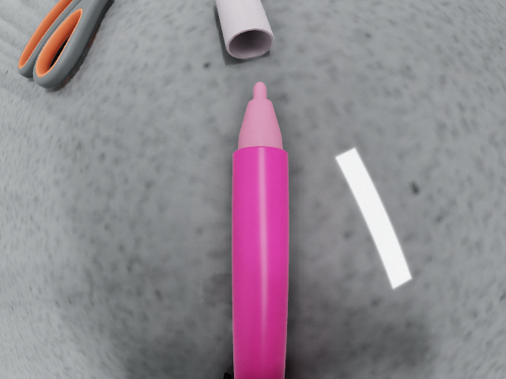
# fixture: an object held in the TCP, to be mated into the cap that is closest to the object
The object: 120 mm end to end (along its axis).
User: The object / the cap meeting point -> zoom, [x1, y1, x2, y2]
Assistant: [170, 0, 370, 200]
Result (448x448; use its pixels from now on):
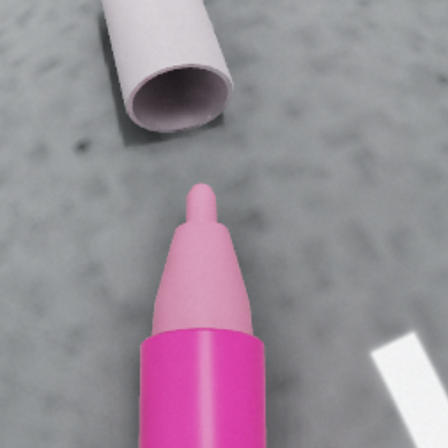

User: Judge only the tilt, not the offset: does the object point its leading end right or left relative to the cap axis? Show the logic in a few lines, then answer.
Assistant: Leading end at [201, 188]
30 mm back along its center line: [202, 402]
If it were straight, that would be at [253, 396]
The difference has a component of 50.4 px left
At about 8.07 px/mm, that's 50.4 / 8.07 = 6.2 mm
Its tail end leans asin(6.2 / 30) = 12° that way, so its leading end points right
Answer: right

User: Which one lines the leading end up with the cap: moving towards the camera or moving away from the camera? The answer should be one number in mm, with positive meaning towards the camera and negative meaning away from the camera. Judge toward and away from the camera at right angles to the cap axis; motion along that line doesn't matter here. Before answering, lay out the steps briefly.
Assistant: Leading end at [201, 188], cap at [180, 100]
Gap along the axis ≈ 15.1 mm
Pushed straight in, it lands at [179, 108]
Its miss has a component of 7.5 px away from the camera
Scale that way ≈ 4.08 px/mm
Offset = 7.5 / 4.08 = 1.8 mm
Answer: 1.8
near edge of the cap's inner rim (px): [171, 69]
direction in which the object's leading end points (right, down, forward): [0.00, -0.99, 0.11]
